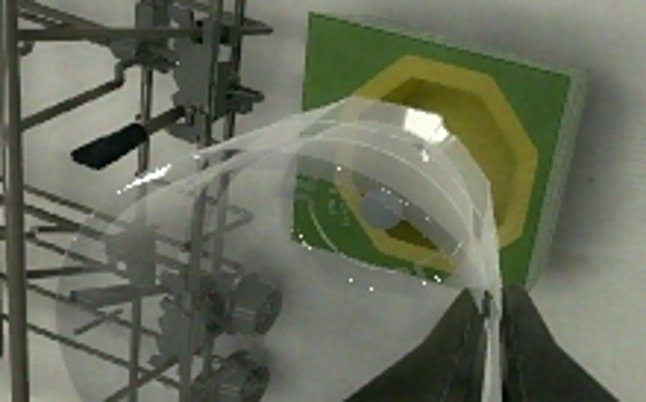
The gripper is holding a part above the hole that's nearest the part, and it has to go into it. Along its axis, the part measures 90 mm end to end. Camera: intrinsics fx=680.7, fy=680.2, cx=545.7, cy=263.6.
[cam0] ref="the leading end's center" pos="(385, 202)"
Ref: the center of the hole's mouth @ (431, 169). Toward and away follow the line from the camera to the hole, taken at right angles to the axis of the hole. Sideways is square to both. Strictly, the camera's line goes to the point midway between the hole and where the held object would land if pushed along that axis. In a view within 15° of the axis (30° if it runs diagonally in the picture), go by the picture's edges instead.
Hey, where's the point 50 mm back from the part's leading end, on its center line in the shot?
(342, 273)
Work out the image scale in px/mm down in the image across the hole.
2.5
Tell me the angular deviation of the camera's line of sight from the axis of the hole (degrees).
25°
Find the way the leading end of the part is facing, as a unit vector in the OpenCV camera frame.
[-0.01, -0.43, 0.90]
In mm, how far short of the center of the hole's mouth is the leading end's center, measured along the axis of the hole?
Can't tell exactly at this size: roughly 56 to 86 mm. A closer look would help.
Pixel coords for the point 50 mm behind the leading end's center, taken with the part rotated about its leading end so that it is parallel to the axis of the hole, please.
(294, 251)
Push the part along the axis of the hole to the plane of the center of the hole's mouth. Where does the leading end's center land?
(462, 161)
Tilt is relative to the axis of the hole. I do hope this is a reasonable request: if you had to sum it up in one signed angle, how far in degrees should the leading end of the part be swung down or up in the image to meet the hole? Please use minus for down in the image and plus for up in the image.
-11°
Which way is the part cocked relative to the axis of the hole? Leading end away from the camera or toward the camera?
Away
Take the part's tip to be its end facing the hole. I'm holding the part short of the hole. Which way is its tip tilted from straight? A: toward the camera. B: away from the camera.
B
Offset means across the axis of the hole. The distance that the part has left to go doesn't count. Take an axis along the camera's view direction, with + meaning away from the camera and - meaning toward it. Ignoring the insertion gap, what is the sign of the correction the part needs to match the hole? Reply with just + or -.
+
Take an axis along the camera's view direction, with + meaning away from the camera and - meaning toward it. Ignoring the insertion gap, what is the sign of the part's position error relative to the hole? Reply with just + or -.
-
